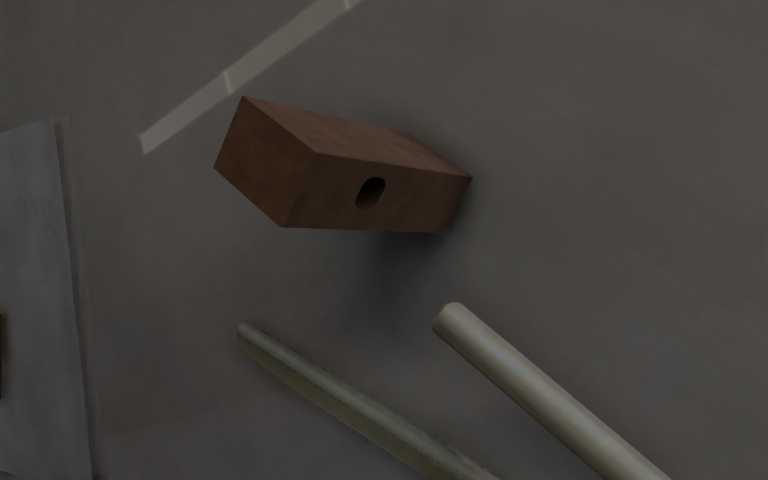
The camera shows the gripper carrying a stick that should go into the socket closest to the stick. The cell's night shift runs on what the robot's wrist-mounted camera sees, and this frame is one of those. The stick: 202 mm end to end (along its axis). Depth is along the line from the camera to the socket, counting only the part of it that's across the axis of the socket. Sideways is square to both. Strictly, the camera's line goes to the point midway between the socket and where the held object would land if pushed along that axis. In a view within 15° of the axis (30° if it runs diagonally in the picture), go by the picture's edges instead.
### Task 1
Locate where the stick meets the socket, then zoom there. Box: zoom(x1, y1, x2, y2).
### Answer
zoom(210, 50, 570, 410)
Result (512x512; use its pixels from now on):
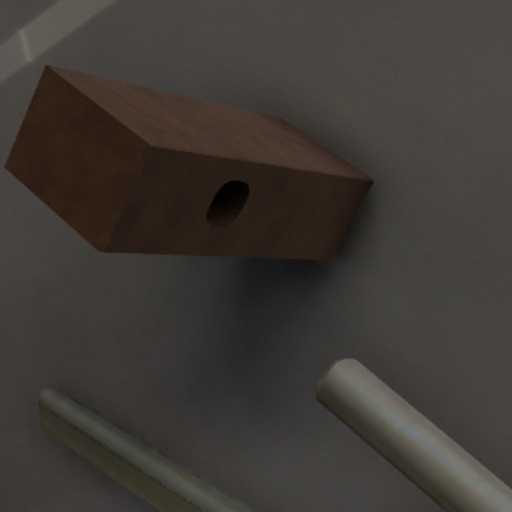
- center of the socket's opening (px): (228, 203)
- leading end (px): (332, 376)
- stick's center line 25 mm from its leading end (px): (489, 506)
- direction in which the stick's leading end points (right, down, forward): [-0.66, -0.53, 0.53]
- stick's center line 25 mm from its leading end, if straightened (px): (489, 507)
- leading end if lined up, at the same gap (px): (379, 319)
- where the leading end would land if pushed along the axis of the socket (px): (185, 254)
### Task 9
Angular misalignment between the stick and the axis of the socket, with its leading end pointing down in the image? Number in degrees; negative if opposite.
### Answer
0
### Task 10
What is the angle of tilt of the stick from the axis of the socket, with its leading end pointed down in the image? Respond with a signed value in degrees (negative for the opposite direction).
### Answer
0
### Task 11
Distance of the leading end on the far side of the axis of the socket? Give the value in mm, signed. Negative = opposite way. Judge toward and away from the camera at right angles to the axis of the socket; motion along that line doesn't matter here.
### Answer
-0.4
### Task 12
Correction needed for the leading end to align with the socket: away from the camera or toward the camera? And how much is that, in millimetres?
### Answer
away, 0.4 mm
